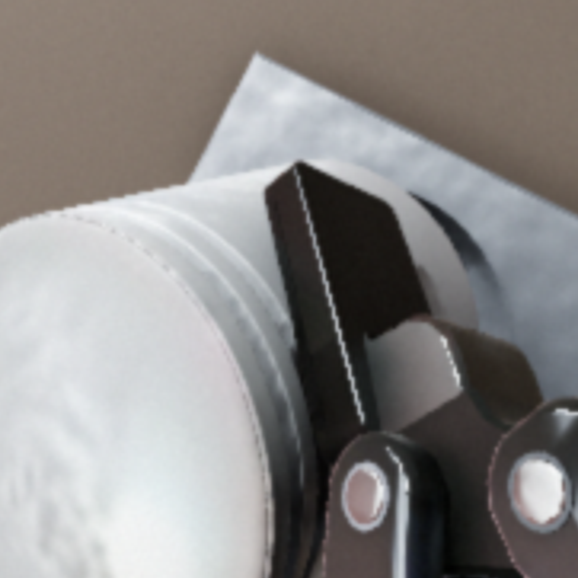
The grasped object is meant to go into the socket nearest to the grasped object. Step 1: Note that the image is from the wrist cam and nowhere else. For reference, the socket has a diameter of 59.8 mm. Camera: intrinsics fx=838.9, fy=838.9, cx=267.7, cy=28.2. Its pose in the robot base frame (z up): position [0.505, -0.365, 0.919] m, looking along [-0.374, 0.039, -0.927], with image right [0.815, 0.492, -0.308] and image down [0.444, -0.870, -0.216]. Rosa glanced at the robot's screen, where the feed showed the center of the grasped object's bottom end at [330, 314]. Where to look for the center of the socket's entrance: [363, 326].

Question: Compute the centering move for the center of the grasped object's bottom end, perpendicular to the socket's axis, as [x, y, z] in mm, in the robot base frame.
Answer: [3.8, -2.8, 0.0]
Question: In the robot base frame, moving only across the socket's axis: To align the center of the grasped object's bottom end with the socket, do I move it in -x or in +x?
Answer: +x
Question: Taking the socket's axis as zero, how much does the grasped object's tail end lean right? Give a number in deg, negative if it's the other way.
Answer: -14.7
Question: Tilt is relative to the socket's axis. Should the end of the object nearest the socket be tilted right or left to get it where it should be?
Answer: left
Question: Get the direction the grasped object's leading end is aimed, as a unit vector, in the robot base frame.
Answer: [0.13, 0.27, -0.95]
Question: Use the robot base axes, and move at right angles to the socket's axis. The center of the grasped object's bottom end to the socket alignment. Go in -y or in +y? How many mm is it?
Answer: -y, 2.8 mm
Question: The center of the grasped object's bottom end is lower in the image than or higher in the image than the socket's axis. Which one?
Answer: higher
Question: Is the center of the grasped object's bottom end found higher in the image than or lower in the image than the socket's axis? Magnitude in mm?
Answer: higher, 4.4 mm
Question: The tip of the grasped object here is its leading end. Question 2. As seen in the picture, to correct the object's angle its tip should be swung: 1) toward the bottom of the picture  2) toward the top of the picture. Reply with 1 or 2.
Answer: 1
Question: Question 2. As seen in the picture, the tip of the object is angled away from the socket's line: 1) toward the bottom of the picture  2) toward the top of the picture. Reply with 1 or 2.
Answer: 2
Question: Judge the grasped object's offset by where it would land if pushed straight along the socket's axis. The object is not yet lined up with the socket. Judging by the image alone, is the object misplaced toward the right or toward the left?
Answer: Toward the left
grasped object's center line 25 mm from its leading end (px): [258, 353]
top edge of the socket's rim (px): [359, 183]
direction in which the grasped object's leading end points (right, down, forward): [0.54, 0.03, 0.84]
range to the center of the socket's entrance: 19.0 cm
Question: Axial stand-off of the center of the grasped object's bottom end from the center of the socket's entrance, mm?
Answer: Can't tell exactly when looking along the axis: roughly 14 to 34 mm. A look from the side would help.
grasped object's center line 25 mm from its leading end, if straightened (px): [293, 330]
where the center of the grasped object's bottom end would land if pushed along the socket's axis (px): [354, 304]
